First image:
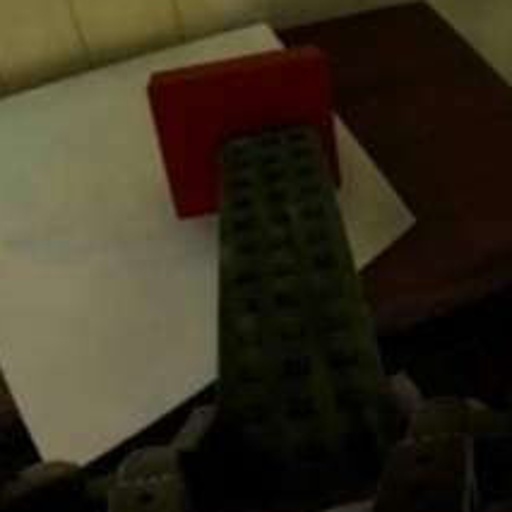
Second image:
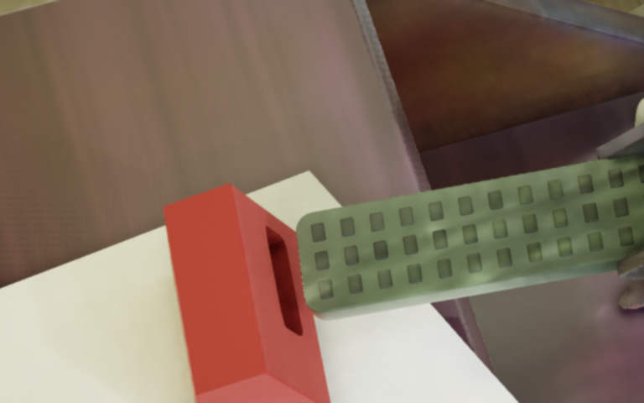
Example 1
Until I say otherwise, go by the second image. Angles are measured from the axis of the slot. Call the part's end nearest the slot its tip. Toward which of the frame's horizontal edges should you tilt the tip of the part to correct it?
Toward the bottom edge

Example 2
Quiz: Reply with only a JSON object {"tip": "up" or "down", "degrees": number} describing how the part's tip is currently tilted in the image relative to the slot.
{"tip": "up", "degrees": 9}

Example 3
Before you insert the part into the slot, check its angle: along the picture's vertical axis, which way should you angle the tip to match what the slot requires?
Down

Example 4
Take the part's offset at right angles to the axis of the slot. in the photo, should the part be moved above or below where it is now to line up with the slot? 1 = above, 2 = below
2

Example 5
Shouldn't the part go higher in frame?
No

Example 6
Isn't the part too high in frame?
Yes

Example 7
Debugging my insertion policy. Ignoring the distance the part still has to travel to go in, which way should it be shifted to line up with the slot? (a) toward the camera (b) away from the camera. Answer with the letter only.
b

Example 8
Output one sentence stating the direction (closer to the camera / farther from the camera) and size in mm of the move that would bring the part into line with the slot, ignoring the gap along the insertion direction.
Move it 6.1 mm farther from the camera.

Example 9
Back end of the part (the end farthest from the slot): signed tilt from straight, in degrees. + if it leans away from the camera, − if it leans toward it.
9°
